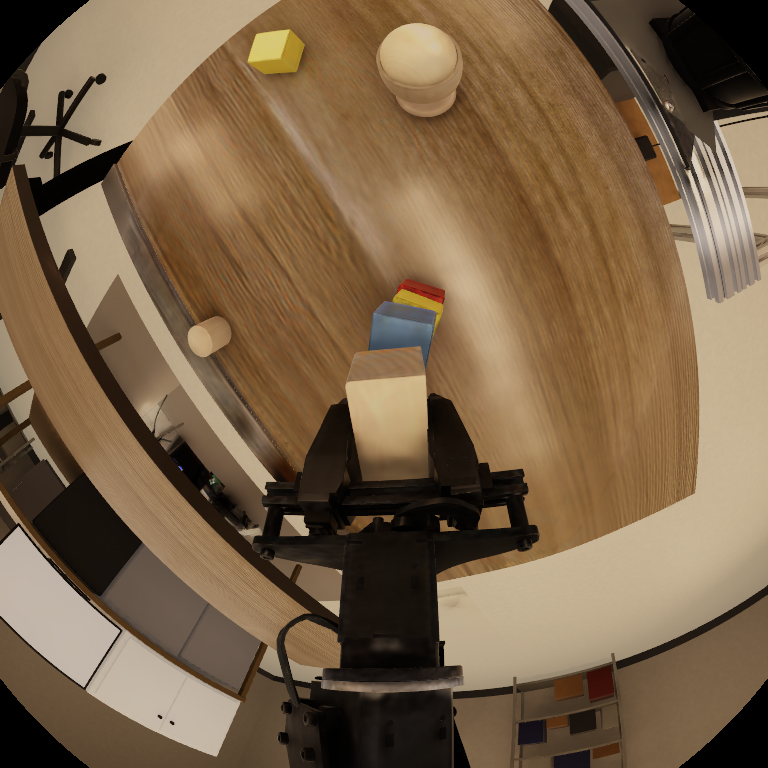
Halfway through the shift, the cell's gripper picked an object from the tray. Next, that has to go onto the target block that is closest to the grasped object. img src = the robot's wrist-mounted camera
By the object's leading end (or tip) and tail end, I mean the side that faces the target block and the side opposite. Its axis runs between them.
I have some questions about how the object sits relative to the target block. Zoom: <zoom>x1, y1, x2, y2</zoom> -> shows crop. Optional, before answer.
<zoom>230, 270, 470, 510</zoom>
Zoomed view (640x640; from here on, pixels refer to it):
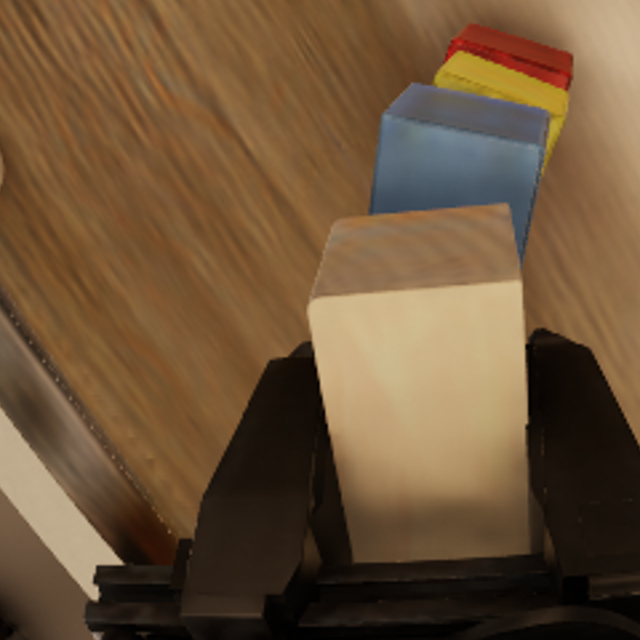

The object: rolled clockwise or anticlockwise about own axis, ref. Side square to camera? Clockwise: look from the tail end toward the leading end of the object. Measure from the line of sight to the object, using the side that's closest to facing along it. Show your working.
Across its leading end, its midline runs from [353, 374] to [517, 363]
Square to the camera, that would run from [352, 365] to [517, 372]
So it's rolled about 7° anticlockwise
So: Anticlockwise

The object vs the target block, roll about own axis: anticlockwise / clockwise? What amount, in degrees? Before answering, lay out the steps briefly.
Across its leading end, its midline runs from [353, 374] to [517, 363]
Matched to the target block, that would run from [352, 357] to [516, 380]
So it's rolled about 14° anticlockwise
So: Anticlockwise, 14°

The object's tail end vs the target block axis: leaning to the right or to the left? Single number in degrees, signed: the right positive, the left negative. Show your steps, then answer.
Leading end at [435, 369]
20 mm back along its center line: [432, 434]
If it were straight, that would be at [414, 431]
The difference has a component of 17.5 px to the right
At about 6.31 px/mm, that's 17.5 / 6.31 = 2.8 mm
Its tail end leans asin(2.8 / 20) = 8° that way, so its leading end points to the left
So: 8

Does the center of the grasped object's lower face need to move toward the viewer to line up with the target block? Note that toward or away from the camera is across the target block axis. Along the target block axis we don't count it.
Yes

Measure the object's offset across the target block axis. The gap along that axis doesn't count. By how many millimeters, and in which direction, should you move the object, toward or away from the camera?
8.3 mm toward the camera
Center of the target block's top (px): [437, 280]
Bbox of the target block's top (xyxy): [343, 112, 548, 427]
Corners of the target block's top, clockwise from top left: [379, 112], [548, 145], [488, 427], [343, 395]
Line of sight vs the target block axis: 26°
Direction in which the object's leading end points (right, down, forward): [0.05, -0.45, 0.89]
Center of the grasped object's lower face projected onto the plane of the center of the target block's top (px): [449, 325]
